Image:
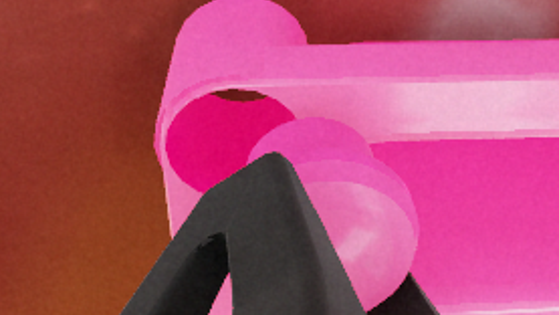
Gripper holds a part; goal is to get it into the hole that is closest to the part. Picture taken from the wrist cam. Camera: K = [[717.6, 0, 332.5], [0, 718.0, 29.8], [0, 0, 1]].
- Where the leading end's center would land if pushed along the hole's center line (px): (309, 154)
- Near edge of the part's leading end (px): (311, 117)
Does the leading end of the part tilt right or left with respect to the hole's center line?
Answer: Left
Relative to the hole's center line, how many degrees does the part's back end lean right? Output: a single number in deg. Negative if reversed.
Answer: 3
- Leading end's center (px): (310, 172)
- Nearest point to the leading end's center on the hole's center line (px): (234, 164)
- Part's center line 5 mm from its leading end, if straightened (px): (311, 192)
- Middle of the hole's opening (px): (235, 146)
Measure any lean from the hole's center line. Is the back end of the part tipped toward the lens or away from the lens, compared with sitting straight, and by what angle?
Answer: Toward the lens, 3°
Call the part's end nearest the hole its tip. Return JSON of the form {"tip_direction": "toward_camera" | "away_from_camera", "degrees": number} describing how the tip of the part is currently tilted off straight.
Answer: {"tip_direction": "away_from_camera", "degrees": 3}
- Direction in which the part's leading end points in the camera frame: [-0.13, -0.43, 0.89]
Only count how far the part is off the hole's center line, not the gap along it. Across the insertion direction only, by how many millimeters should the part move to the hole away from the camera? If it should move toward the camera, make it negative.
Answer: -2 mm
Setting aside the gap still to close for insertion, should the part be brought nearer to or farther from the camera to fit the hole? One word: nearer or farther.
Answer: nearer
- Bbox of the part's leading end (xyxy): [244, 117, 374, 223]
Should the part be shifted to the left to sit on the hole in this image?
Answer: Yes
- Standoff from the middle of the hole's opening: 0.5 cm
